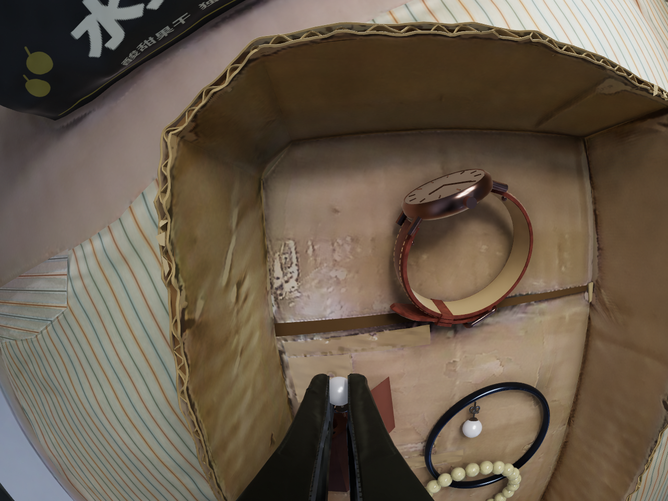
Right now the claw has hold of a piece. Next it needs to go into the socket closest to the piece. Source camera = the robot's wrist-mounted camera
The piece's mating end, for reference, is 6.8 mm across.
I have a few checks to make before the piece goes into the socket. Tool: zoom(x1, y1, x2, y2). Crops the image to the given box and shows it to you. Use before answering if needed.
zoom(290, 350, 400, 460)
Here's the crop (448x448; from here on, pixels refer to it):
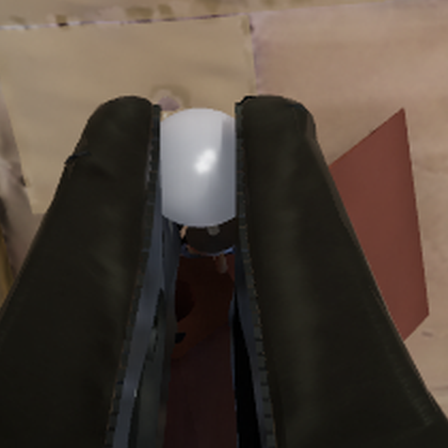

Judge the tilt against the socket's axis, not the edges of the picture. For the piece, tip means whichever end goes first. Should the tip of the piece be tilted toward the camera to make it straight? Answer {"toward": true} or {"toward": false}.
{"toward": true}

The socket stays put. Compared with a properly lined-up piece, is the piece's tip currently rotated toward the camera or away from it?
The tip is rotated 16° away from the camera.

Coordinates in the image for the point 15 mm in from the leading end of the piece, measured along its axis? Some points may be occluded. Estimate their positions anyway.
(197, 154)

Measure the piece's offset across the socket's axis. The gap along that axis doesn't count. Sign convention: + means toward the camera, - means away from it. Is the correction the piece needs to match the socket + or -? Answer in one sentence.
The correction is -.

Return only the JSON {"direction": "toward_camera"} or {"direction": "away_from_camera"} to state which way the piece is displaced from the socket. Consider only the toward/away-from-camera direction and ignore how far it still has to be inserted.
{"direction": "toward_camera"}

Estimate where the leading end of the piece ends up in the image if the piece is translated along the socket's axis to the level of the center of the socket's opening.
(229, 303)

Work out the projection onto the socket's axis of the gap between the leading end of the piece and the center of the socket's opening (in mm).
3.5 mm

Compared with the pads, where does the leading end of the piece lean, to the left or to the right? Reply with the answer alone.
Right

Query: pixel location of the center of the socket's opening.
(149, 303)

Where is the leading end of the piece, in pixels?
(222, 271)

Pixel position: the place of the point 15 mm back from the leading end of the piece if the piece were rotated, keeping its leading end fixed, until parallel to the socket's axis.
(192, 122)
